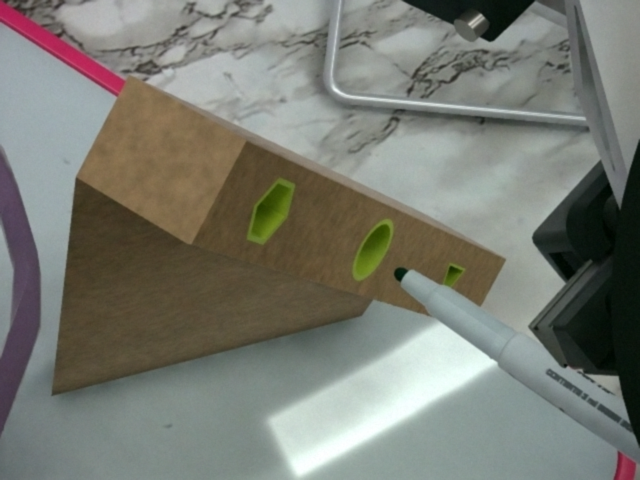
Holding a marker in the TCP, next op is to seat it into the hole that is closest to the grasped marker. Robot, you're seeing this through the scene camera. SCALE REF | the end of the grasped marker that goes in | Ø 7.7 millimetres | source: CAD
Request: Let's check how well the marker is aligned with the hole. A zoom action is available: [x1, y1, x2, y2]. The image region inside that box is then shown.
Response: [330, 200, 510, 380]
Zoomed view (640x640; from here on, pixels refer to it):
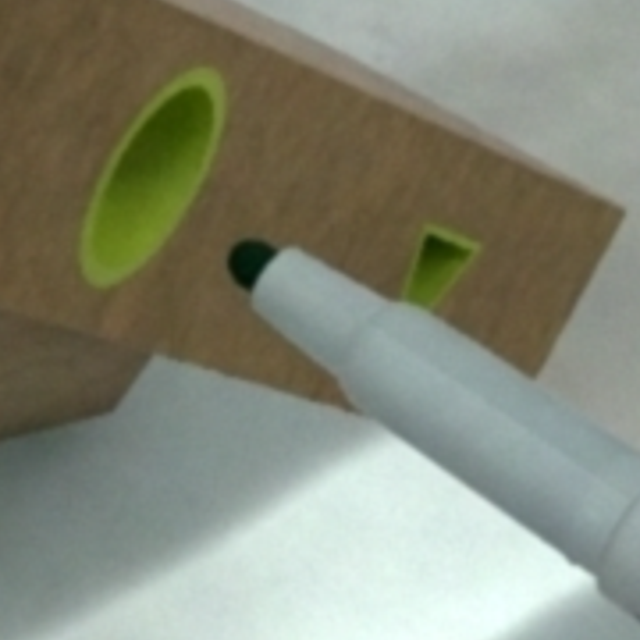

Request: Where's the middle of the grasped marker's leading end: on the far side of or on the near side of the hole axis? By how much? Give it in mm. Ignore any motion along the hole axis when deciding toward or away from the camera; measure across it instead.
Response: far side, 7.5 mm

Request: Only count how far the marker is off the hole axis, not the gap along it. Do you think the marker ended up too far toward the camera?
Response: No

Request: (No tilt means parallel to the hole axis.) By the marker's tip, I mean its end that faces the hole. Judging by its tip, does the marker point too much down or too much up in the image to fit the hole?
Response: up

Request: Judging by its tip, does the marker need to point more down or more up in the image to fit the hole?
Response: down

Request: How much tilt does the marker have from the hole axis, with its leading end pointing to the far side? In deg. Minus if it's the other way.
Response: 3

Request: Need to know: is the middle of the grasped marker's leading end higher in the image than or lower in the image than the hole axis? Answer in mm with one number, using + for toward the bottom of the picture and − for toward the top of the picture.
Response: 1.6

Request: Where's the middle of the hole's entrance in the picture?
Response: (153, 177)

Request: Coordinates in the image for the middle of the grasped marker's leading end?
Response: (232, 249)

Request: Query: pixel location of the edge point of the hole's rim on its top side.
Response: (204, 88)

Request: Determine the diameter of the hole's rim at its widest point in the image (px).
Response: 204 px

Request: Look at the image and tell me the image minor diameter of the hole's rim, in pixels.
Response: 76 px

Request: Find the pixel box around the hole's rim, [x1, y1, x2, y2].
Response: [92, 86, 213, 268]

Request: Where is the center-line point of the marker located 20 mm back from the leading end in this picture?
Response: (463, 408)

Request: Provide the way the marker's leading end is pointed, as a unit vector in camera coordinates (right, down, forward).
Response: [-0.74, -0.51, 0.44]

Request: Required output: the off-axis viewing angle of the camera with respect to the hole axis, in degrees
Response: 68 degrees

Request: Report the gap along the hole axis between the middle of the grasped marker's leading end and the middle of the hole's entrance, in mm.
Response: 4.6 mm

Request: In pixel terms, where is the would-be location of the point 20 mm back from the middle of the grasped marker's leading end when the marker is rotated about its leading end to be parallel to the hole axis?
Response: (480, 391)

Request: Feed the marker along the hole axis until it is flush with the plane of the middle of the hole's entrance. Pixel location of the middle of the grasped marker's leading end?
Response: (177, 218)

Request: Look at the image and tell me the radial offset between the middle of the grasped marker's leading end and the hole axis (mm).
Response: 7.7 mm
